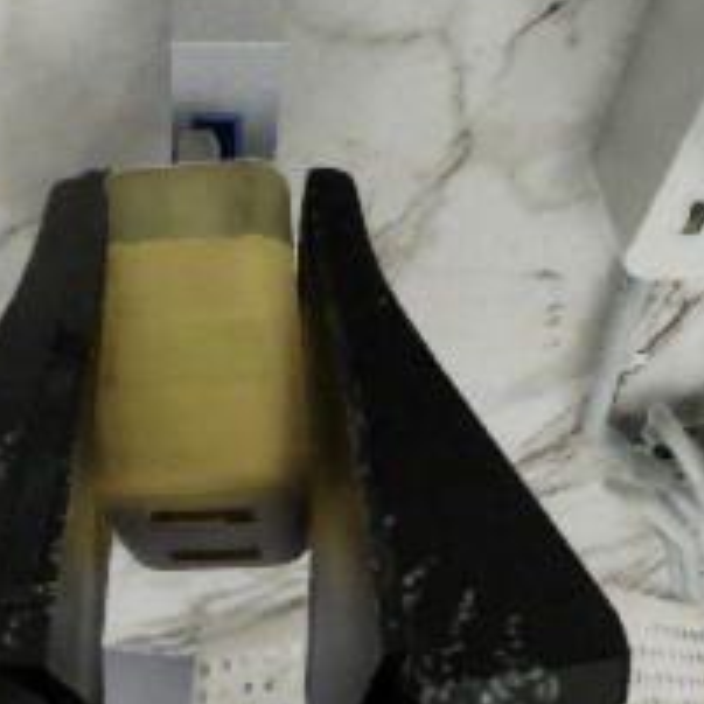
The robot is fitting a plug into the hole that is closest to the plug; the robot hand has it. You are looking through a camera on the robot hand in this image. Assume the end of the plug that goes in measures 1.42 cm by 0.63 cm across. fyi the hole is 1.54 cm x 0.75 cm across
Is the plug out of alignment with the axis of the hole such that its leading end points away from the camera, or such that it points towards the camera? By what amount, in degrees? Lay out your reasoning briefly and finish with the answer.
If it were straight, the plug would be seen about 45° from end-on
It's seen about 51° from end-on
Its rear end leans 51 - 45 = 6° away from the camera, so its leading end points towards the camera
Answer: 6 deg towards
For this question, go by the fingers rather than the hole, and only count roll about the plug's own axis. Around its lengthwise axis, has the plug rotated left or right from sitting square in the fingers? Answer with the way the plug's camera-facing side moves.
left
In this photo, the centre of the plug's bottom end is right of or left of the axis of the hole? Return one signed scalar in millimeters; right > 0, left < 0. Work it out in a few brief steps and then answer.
Leading end at (202, 157), hole at (215, 152)
Gap along the axis ≈ 1.1 mm
Pushed straight in, it lands at (202, 152)
Its miss has a component of 13.1 px left
Scale that way ≈ 6.16 px/mm
Offset = 13.1 / 6.16 = 2.1 mm
Answer: -2.1
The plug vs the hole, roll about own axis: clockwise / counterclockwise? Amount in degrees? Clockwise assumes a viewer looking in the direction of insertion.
7 deg counterclockwise
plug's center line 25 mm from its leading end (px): (204, 290)
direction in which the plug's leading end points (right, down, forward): [-0.03, -0.79, 0.61]
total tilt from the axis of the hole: 5 deg
